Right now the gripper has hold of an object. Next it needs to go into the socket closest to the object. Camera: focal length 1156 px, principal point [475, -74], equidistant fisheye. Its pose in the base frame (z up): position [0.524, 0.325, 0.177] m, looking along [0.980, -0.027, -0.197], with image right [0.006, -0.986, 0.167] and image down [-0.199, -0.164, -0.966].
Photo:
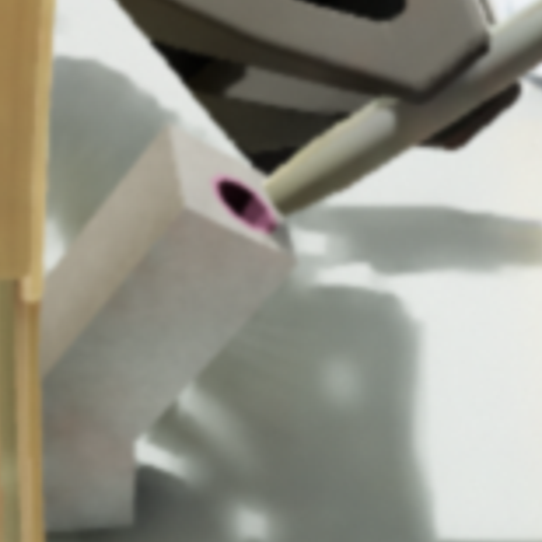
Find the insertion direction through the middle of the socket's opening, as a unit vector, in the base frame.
[-0.04, 0.51, -0.86]
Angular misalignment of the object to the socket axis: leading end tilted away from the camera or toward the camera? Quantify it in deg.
11° toward
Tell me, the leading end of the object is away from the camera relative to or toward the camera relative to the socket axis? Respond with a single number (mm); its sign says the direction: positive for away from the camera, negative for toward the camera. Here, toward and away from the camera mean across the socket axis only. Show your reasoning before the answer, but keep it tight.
Leading end at [274, 199], socket at [244, 203]
Gap along the axis ≈ 4.1 mm
Pushed straight in, it lands at [258, 217]
Its miss has a component of 1.2 px toward the camera
Scale that way ≈ 2.66 px/mm
Offset = 1.2 / 2.66 = 0.5 mm
Answer: -0.5
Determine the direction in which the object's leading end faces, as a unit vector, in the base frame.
[-0.19, 0.74, -0.64]
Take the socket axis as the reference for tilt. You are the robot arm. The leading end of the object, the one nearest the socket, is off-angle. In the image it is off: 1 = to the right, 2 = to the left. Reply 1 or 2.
2
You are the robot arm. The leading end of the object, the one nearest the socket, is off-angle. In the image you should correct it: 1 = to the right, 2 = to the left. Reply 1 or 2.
1
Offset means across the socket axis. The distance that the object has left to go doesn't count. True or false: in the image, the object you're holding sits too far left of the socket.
False
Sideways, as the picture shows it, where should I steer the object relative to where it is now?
Further left
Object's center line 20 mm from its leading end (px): [383, 130]
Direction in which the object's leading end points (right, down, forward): [-0.84, 0.54, -0.08]
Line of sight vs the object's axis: 79°
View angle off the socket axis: 65°
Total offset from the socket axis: 3.1 mm
